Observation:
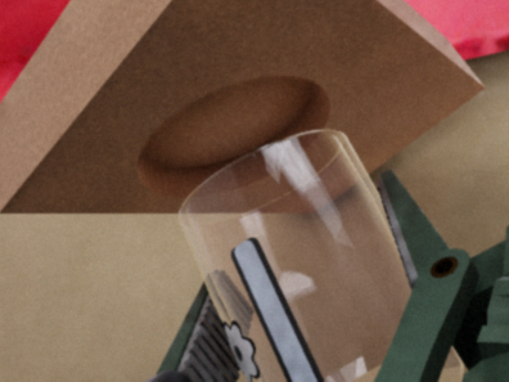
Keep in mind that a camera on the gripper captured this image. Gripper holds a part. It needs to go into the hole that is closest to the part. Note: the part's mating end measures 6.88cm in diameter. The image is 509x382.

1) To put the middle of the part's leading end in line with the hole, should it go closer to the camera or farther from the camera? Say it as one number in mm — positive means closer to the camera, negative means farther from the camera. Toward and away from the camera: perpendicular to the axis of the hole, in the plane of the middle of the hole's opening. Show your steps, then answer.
Leading end at (266, 180), hole at (240, 144)
Gap along the axis ≈ 13.8 mm
Pushed straight in, it lands at (252, 150)
Its miss has a component of 10.6 px farther from the camera
Scale that way ≈ 1.22 px/mm
Offset = 10.6 / 1.22 = 8.7 mm
=> 8.7

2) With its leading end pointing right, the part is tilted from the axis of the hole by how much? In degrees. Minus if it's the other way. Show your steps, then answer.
Leading end at (266, 180)
50 mm back along its center line: (328, 306)
If it were straight, that would be at (323, 307)
The difference has a component of 5.1 px right
At about 3.01 px/mm, that's 5.1 / 3.01 = 1.7 mm
Its back end leans asin(1.7 / 50) = 2° that way, so its leading end points left
=> -2

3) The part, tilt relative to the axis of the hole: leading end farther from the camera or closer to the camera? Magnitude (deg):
Closer, 6 degrees

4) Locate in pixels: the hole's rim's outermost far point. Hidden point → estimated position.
(257, 180)

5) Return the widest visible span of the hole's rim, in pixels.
205 px

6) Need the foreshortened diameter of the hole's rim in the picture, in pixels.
99 px

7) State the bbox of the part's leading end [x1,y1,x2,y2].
[177, 128, 346, 225]

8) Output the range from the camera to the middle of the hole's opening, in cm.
17.3 cm

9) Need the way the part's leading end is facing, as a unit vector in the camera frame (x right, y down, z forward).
[-0.45, -0.82, 0.34]

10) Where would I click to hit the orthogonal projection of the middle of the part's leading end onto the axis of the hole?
(253, 175)
